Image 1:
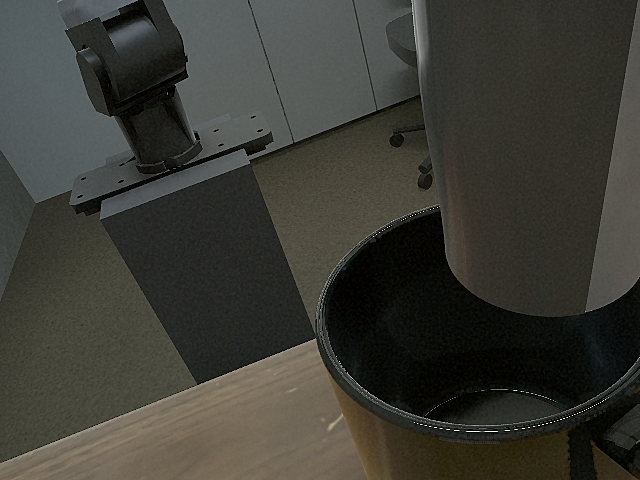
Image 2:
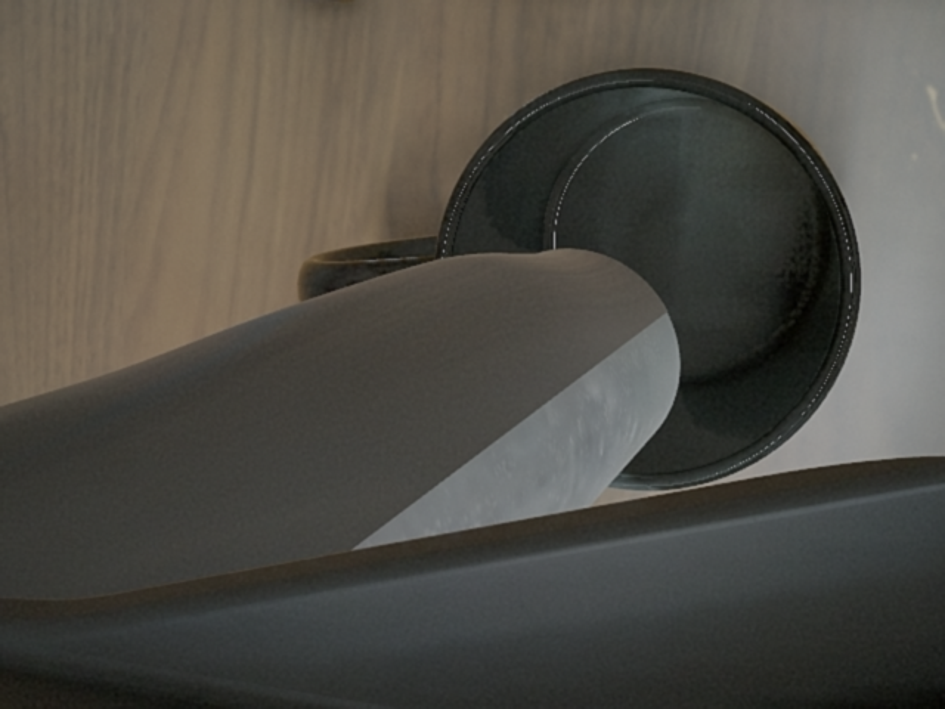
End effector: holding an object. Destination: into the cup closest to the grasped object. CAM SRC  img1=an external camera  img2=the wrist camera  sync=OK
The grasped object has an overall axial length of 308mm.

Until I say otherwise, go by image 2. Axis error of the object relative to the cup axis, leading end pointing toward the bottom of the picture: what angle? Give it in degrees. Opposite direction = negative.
-1

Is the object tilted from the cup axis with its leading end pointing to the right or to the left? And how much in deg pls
right, 6°

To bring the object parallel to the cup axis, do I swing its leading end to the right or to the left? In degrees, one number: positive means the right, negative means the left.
-6

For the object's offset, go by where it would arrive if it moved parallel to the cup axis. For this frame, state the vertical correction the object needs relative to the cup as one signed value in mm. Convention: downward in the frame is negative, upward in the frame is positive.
+13.0 mm

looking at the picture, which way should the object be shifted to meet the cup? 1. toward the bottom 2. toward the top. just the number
2
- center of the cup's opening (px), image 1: (475, 289)
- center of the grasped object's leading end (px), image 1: (539, 248)
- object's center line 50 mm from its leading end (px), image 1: (553, 58)
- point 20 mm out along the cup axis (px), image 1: (467, 231)
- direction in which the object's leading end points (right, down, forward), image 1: [0.20, 0.74, 0.65]
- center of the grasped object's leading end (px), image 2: (572, 357)
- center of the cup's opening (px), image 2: (634, 288)
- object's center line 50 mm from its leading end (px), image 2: (478, 420)
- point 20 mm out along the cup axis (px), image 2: (618, 303)
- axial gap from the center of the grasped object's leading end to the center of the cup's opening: 13.2 mm
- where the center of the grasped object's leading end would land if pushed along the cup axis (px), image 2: (584, 345)
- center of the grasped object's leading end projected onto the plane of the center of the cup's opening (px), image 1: (541, 287)

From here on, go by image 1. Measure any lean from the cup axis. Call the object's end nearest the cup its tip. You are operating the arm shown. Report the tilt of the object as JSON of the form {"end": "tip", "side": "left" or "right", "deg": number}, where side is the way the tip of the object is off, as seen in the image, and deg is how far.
{"end": "tip", "side": "left", "deg": 5}
